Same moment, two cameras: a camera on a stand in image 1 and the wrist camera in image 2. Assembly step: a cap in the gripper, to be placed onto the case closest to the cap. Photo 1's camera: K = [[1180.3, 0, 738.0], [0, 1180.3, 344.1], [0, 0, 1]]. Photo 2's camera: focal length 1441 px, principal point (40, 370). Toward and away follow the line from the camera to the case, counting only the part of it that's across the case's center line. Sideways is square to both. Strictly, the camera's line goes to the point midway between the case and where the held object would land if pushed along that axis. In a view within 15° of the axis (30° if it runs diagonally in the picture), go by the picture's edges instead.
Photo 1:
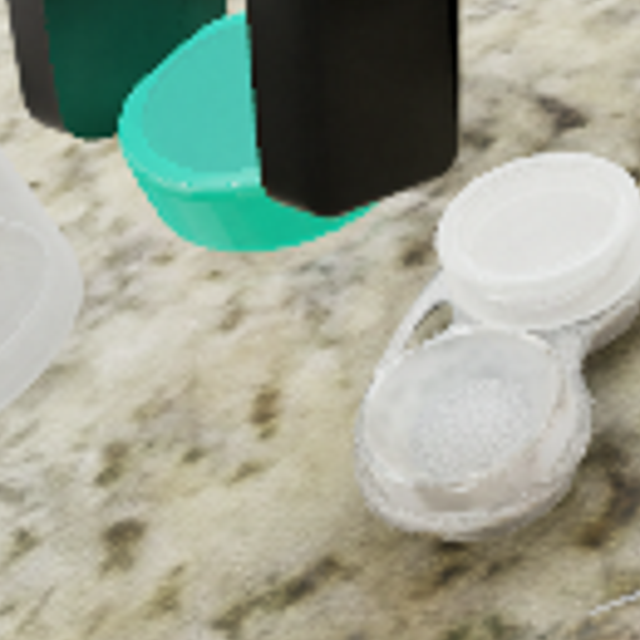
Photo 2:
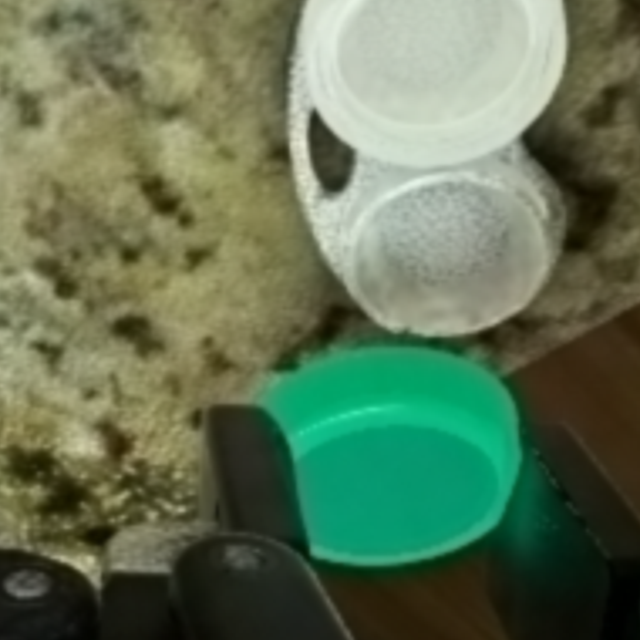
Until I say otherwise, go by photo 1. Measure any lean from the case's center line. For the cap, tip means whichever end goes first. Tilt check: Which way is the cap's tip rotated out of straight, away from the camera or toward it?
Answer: The tip is rotated 8° away from the camera.

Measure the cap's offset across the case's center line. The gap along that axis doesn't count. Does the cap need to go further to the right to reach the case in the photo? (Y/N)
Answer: Y

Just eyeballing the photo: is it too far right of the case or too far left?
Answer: It's too far left.

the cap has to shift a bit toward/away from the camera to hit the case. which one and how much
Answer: toward, 9.4 mm

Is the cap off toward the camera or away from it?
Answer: away
